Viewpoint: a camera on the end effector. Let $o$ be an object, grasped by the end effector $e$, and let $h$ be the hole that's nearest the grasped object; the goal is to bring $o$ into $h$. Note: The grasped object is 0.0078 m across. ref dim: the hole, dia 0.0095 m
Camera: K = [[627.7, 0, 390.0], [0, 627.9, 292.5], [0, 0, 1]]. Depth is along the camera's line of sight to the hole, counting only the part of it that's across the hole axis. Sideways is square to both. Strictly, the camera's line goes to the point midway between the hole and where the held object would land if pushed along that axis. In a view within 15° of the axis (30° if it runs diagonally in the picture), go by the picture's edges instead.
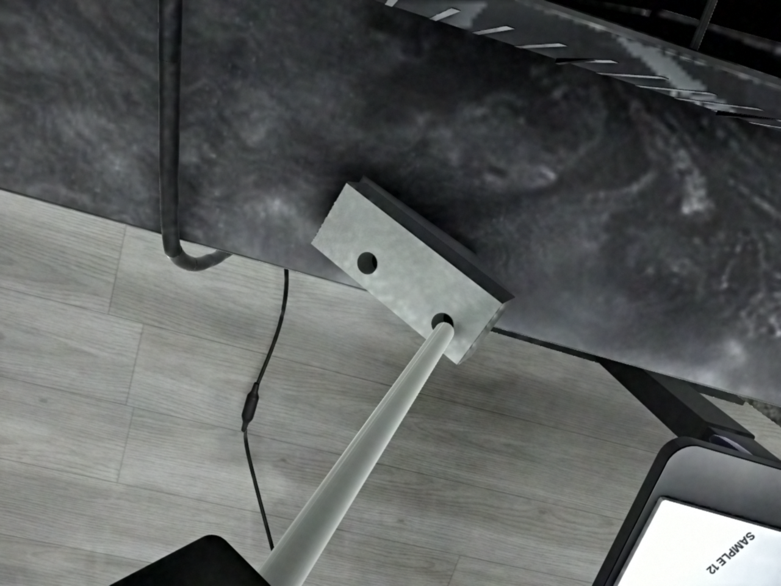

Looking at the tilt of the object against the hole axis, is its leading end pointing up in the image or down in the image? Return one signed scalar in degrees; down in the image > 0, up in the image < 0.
-10

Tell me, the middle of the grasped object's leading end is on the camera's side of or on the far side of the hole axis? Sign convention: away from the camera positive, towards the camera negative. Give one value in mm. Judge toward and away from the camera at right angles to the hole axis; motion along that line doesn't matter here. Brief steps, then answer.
Leading end at [444, 331], hole at [442, 324]
Gap along the axis ≈ 4.7 mm
Pushed straight in, it lands at [448, 329]
Its miss has a component of 3.3 px towards the camera
Scale that way ≈ 2.29 px/mm
Offset = 3.3 / 2.29 = 1.4 mm
Answer: -1.4

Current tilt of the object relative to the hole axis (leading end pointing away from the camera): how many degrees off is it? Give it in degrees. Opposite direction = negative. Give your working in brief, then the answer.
Leading end at [444, 331]
50 mm back along its center line: [414, 375]
If it were straight, that would be at [390, 358]
The difference has a component of 13.1 px towards the camera
At about 2.74 px/mm, that's 13.1 / 2.74 = 4.8 mm
Its rear end leans asin(4.8 / 50) = 6° that way, so its leading end points away from the camera
Answer: 6
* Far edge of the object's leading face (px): [436, 335]
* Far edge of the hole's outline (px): [432, 329]
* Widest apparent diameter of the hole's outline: 24 px
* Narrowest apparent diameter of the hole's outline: 22 px
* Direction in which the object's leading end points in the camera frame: [0.27, -0.23, 0.94]
